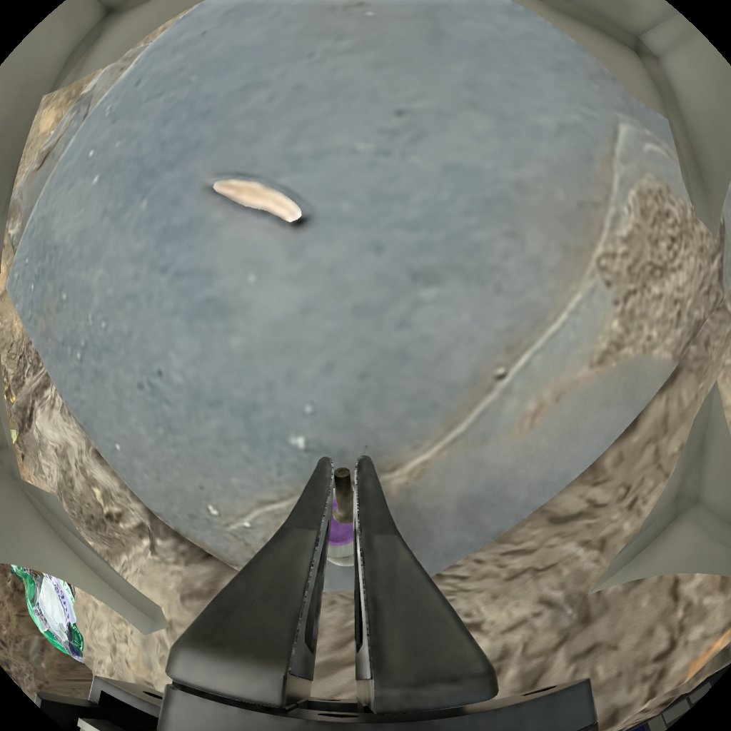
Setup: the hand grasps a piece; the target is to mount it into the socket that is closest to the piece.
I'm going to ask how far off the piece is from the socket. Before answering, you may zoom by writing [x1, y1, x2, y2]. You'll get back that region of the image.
[300, 440, 410, 550]
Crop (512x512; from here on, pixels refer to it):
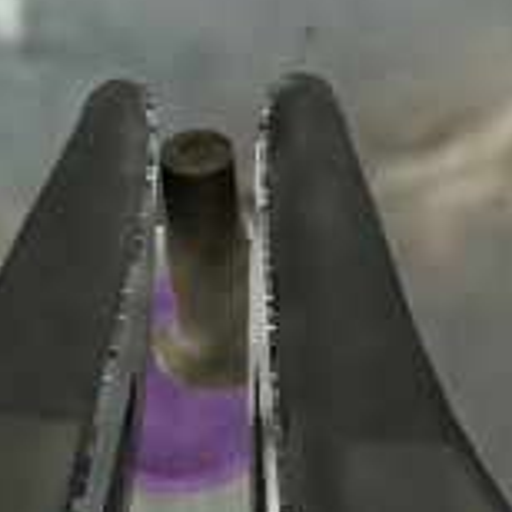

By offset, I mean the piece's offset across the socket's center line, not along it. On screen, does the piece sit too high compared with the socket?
Yes

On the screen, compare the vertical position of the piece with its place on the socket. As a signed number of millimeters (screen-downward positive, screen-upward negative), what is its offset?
-2 mm

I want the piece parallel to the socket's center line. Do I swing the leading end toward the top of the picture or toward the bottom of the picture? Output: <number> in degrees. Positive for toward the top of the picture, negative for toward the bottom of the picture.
29

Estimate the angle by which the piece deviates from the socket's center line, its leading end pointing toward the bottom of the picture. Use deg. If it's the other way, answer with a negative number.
29

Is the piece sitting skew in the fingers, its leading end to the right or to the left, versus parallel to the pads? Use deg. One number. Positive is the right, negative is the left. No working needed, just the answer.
6

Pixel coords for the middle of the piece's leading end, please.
[219, 358]

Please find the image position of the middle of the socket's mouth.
[175, 384]

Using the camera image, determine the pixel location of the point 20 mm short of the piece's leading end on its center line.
[198, 169]

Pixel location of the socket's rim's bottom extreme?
[172, 478]

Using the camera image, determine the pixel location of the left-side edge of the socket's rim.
[77, 381]

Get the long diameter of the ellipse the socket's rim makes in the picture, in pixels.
198 px

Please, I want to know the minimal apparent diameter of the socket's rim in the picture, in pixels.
184 px

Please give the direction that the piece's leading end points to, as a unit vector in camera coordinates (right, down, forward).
[0.04, 0.94, 0.35]

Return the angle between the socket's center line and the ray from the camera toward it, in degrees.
14°

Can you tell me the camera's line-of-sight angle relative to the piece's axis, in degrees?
43°

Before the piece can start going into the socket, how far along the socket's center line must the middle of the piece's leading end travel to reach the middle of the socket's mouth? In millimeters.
Unclear from nearly end-on: about 0 to 10 mm. A side view would settle it.

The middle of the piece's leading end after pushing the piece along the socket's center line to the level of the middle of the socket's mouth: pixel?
[222, 365]

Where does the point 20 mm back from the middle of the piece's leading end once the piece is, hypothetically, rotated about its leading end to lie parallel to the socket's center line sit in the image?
[192, 290]
